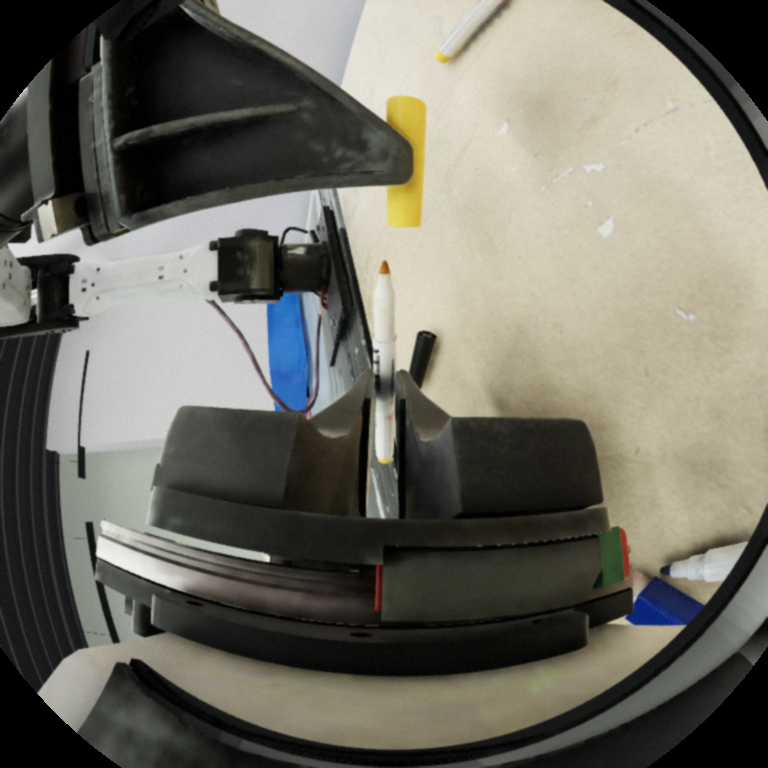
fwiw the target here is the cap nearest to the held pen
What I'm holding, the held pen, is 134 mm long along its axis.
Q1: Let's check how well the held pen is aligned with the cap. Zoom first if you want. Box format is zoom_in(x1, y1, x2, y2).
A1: zoom_in(310, 180, 480, 350)
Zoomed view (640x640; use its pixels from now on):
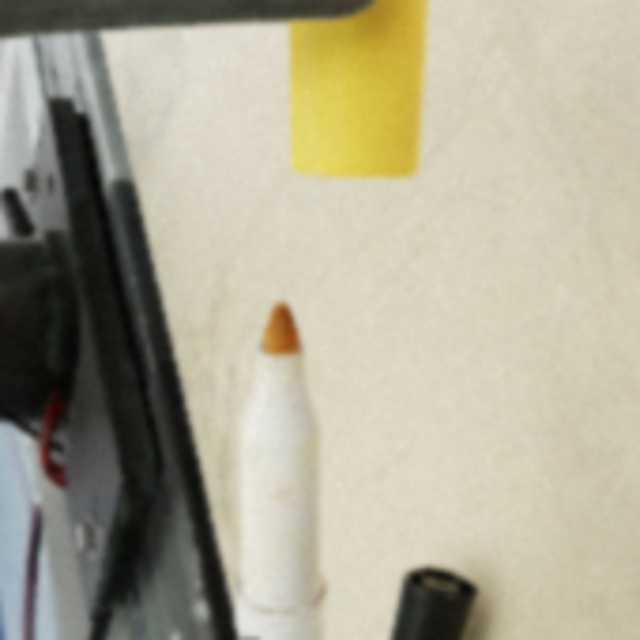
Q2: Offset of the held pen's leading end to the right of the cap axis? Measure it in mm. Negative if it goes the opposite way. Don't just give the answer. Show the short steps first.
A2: Leading end at (281, 303), cap at (355, 170)
Gap along the axis ≈ 13.3 mm
Pushed straight in, it lands at (281, 161)
Its miss has a component of 73.6 px to the left
Scale that way ≈ 11.66 px/mm
Offset = 73.6 / 11.66 = 6.3 mm
So: -6.3
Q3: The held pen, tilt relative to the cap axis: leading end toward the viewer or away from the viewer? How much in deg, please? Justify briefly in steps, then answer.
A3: Leading end at (281, 303)
30 mm back along its center line: (281, 558)
If it were straight, that would be at (280, 590)
The difference has a component of 26.4 px away from the viewer
At about 4.28 px/mm, that's 26.4 / 4.28 = 6.2 mm
Its tail end leans asin(6.2 / 30) = 12° that way, so its leading end points toward the viewer
So: 12° toward
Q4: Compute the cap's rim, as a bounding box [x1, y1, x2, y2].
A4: [300, 163, 411, 177]
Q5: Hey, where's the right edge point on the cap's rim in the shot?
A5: (411, 171)
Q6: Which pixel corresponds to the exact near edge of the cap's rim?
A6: (356, 177)
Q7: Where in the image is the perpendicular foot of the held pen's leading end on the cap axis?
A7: (352, 318)
